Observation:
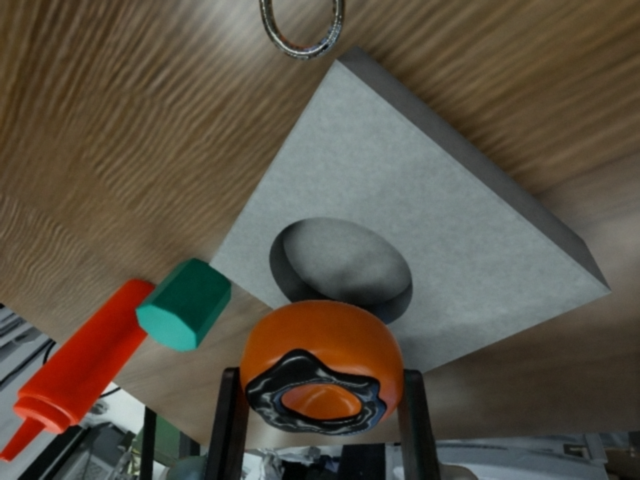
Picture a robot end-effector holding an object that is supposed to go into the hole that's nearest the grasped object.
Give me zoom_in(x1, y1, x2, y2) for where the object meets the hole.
zoom_in(150, 100, 500, 450)
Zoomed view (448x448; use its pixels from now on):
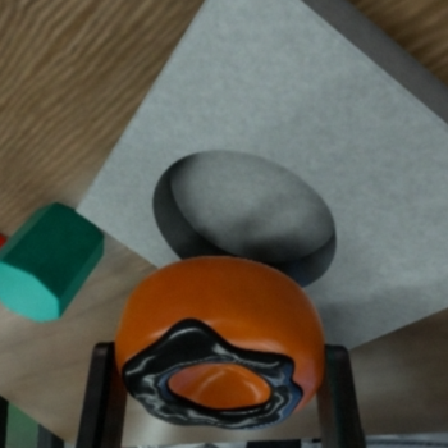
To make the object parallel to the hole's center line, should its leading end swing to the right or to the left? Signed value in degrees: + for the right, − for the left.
15
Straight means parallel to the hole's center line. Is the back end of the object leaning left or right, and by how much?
Right, 15°
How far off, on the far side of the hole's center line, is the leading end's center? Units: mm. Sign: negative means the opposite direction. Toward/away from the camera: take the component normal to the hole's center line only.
16.2
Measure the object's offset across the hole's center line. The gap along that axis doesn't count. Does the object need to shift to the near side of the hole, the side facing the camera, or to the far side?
near
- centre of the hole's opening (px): (239, 230)
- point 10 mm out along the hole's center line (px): (231, 252)
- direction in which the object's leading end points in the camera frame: [0.03, -0.61, 0.79]
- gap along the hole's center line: 20.2 mm
